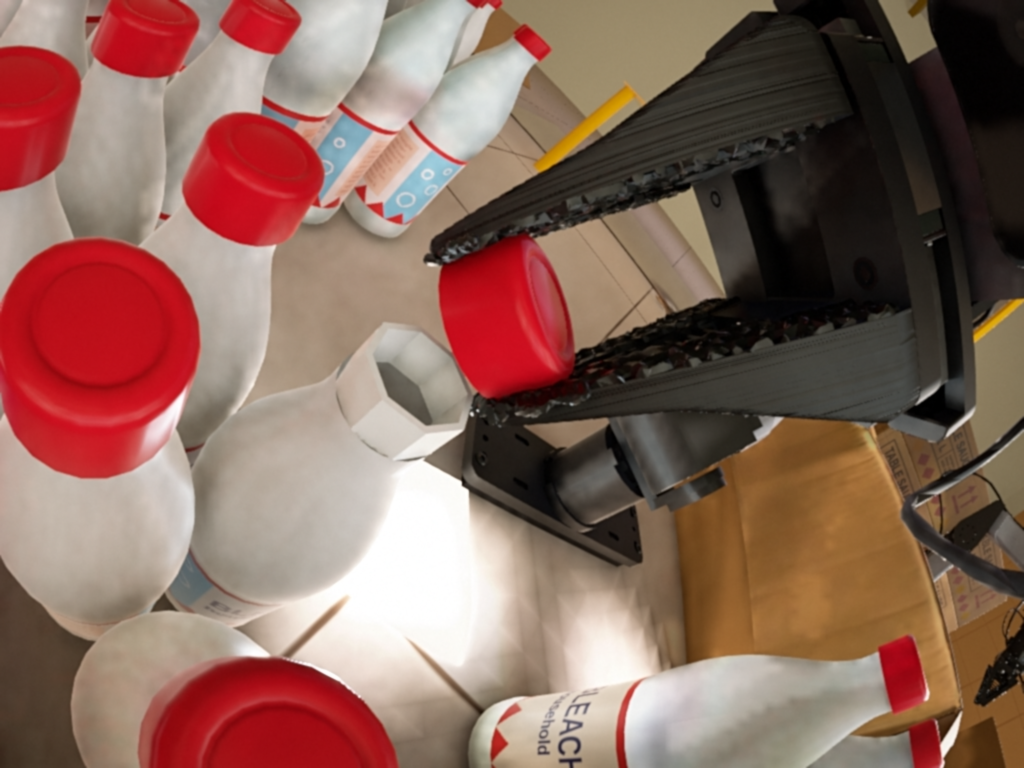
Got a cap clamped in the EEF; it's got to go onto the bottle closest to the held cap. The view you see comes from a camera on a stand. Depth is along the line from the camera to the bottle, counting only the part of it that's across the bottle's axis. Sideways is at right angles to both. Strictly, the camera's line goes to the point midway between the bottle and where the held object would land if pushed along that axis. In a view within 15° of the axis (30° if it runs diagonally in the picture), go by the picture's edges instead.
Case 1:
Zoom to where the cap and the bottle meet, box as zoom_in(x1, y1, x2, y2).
zoom_in(310, 170, 660, 520)
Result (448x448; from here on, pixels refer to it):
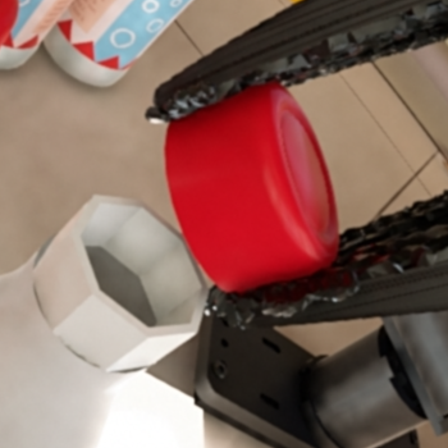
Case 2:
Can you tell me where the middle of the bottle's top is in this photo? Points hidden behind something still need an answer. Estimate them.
[144, 263]
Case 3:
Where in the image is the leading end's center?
[217, 199]
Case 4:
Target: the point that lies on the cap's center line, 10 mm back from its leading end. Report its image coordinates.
[278, 179]
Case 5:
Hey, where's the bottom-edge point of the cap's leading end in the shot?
[252, 287]
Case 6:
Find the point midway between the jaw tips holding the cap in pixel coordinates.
[188, 211]
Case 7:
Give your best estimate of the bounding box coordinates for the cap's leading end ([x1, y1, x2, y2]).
[163, 107, 260, 295]
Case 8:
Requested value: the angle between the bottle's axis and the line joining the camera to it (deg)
52°
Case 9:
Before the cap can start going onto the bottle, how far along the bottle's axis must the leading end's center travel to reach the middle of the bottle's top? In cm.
0.85 cm
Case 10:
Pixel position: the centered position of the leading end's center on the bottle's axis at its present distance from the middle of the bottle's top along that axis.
[182, 230]
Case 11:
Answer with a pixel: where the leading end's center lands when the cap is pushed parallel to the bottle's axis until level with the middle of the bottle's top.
[181, 230]
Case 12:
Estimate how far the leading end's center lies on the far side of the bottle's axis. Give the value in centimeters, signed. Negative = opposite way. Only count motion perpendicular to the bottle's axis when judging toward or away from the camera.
1.25
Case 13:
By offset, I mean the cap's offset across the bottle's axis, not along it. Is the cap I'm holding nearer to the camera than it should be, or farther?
It's farther than it should be.
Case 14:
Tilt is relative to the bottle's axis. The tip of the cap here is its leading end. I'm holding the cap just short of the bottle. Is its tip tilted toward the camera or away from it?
Toward the camera.
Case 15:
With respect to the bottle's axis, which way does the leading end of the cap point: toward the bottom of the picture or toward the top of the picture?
Up
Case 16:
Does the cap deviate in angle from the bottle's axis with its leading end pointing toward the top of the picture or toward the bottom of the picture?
Up
